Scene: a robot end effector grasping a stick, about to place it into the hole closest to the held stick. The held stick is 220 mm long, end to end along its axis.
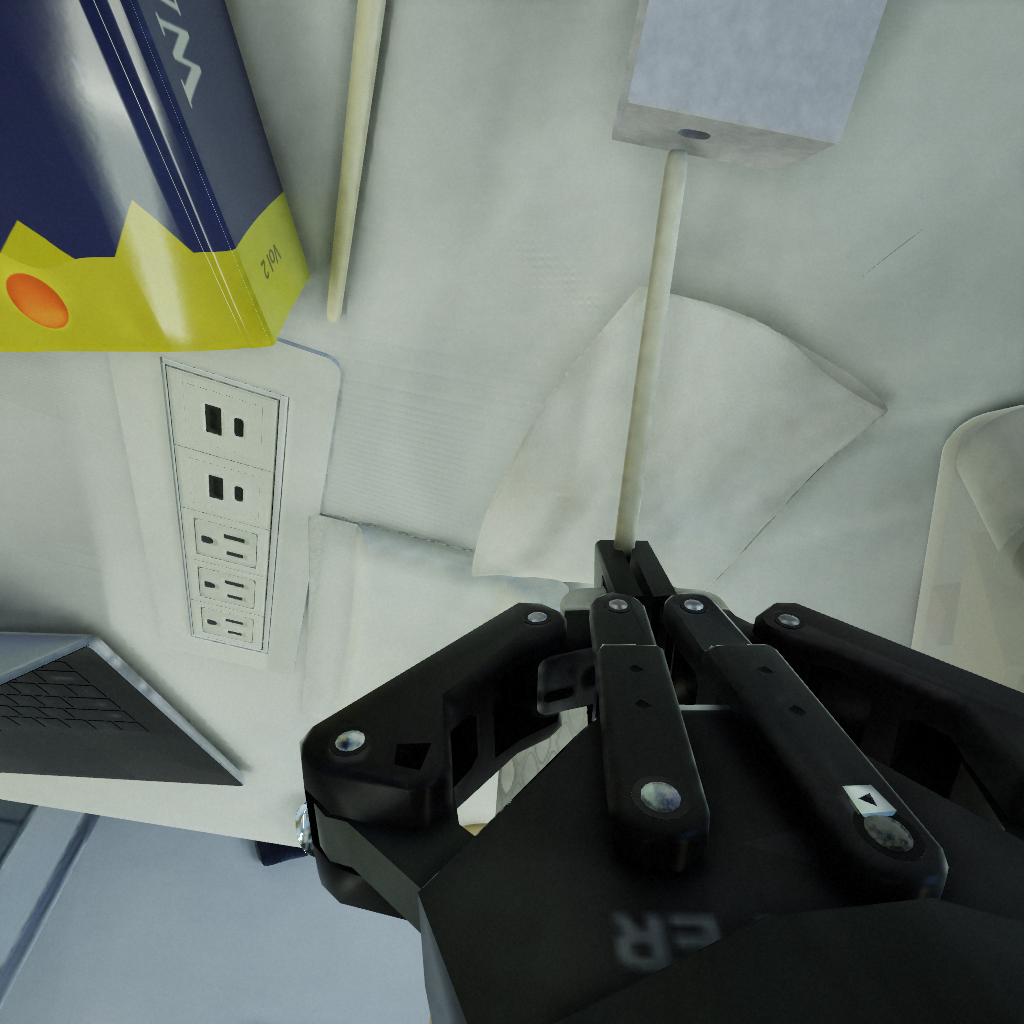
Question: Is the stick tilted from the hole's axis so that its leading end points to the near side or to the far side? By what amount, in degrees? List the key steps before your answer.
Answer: If it were straight, the stick would be seen about 78° from end-on
It's seen about 92° from end-on
Its rear end leans 92 - 78 = 14° to the far side, so its leading end points to the near side
So: 14° to the near side
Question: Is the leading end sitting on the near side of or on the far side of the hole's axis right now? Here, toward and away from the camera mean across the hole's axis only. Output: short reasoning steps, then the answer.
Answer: Leading end at (678, 149), hole at (694, 134)
Gap along the axis ≈ 1.7 mm
Pushed straight in, it lands at (680, 139)
Its miss has a component of 6.9 px to the far side
Scale that way ≈ 1.53 px/mm
Offset = 6.9 / 1.53 = 4.5 mm
So: far side
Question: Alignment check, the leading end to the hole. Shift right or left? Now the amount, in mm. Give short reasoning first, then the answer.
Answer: Leading end at (678, 149), hole at (694, 134)
Gap along the axis ≈ 1.7 mm
Pushed straight in, it lands at (680, 139)
Its miss has a component of 12.0 px left
Scale that way ≈ 5.49 px/mm
Offset = 12.0 / 5.49 = 2.2 mm
So: 2.2 mm right
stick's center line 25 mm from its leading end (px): (659, 287)
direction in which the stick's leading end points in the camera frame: [0.00, -0.83, -0.56]
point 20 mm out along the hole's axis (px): (663, 253)
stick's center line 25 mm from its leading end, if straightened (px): (643, 288)
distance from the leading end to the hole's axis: 5.0 mm
